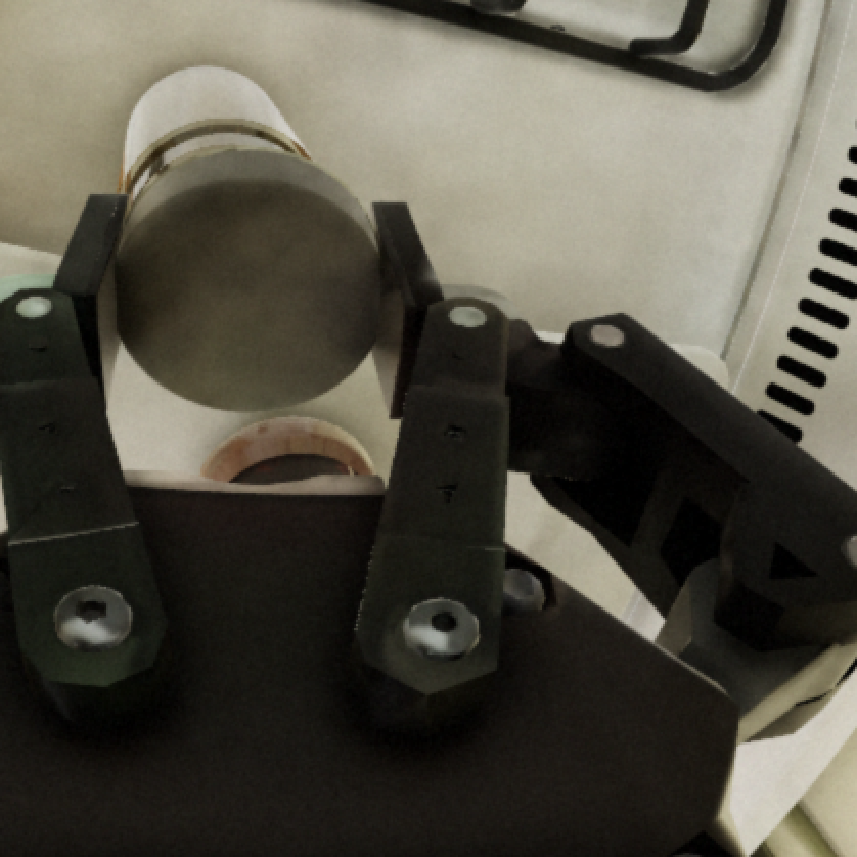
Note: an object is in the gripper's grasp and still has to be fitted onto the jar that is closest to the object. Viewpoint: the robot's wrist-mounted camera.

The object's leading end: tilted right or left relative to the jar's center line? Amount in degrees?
right, 8 deg
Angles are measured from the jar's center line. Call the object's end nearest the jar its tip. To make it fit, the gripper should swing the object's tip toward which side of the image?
Left
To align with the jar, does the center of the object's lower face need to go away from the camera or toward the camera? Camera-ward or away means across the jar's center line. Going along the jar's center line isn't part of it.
toward
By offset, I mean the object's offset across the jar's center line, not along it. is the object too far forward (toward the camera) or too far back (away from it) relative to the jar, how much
too far back, 0.8 mm
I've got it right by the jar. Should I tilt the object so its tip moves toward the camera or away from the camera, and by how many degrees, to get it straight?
Tip away from the camera, 6°
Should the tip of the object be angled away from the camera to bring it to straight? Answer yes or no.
yes
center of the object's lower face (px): (248, 266)
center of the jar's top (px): (229, 249)
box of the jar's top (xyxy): [122, 144, 336, 344]
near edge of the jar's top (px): (203, 147)
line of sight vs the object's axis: 29 deg
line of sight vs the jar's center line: 21 deg
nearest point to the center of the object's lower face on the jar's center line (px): (233, 265)
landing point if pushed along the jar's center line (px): (243, 249)
